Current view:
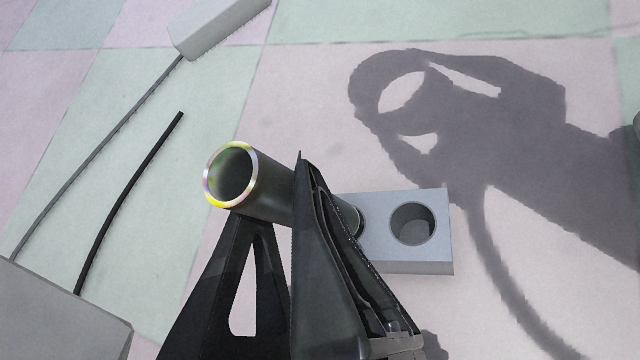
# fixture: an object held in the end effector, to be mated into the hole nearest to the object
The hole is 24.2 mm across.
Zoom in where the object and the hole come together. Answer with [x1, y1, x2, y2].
[260, 150, 390, 280]
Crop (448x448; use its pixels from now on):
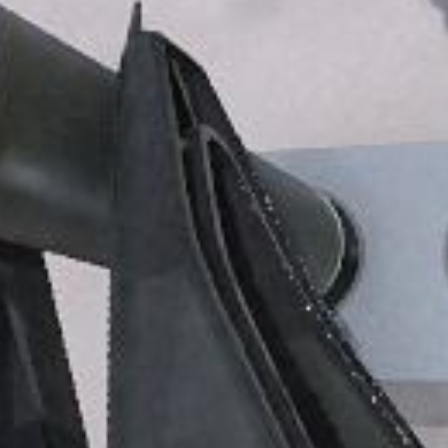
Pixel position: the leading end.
x=279, y=246
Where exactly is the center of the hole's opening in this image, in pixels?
x=291, y=257
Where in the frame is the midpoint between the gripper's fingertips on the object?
x=63, y=100
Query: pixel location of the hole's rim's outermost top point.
x=289, y=191
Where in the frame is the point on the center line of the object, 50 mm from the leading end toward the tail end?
x=138, y=186
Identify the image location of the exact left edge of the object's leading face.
x=217, y=254
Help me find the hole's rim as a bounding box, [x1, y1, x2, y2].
[225, 191, 359, 326]
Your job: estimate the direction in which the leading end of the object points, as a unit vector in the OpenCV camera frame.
[0.42, 0.26, 0.87]
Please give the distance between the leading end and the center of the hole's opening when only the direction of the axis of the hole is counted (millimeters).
6.5 mm
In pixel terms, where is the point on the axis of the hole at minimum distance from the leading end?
x=279, y=246
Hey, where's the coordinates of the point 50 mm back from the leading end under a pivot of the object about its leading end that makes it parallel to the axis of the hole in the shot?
x=164, y=136
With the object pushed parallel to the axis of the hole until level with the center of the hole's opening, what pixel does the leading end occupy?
x=290, y=257
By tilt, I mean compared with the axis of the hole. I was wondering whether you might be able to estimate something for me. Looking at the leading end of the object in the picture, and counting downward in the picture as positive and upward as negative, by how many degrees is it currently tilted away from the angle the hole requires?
-7.2°
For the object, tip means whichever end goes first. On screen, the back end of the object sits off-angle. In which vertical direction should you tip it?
Up
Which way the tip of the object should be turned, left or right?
It should be turned to the left.
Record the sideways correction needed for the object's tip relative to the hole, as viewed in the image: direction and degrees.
Left, 4.4°
